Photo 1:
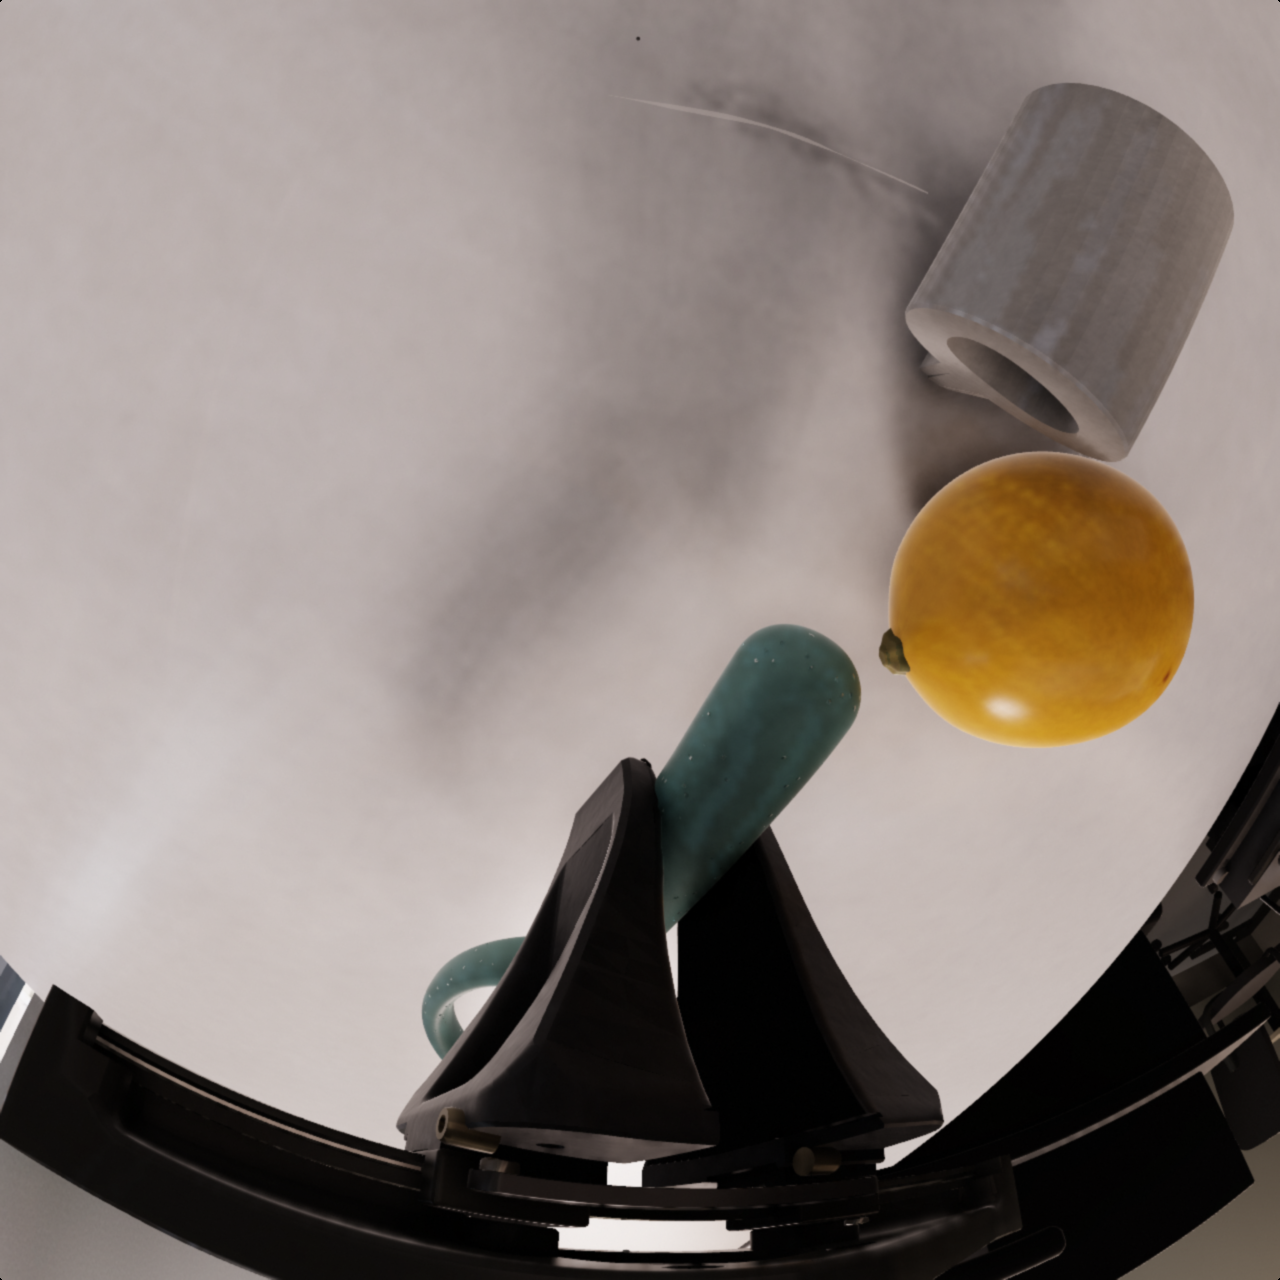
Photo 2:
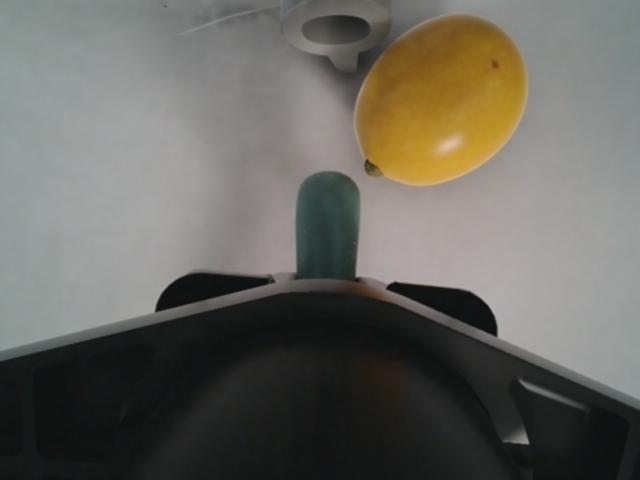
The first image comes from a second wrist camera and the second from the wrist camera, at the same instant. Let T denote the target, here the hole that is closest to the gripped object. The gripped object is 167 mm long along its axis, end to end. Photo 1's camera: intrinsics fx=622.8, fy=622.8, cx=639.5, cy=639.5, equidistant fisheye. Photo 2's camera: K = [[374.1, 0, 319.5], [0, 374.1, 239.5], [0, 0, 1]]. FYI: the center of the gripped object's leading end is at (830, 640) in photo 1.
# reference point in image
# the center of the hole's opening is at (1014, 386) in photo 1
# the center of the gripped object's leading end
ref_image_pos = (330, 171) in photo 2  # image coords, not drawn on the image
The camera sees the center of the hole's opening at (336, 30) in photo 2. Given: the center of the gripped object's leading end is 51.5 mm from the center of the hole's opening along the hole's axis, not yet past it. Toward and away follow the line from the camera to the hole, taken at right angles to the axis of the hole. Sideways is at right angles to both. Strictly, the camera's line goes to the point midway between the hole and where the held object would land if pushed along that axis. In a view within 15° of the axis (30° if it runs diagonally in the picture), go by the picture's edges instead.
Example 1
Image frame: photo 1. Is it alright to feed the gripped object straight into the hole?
Not yet. Swing the gripped object's rear end 5 degrees away from the camera, pivoting on its leading end. Shift the gripped object 3.0 mm right and 0.9 mm toward the camera. Then push it straight in.
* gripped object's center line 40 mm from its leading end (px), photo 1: (698, 810)
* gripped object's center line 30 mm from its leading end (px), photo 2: (325, 250)
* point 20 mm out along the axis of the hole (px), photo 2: (336, 85)
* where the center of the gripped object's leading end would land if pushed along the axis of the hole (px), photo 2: (330, 34)
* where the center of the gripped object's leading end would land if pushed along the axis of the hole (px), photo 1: (998, 376)
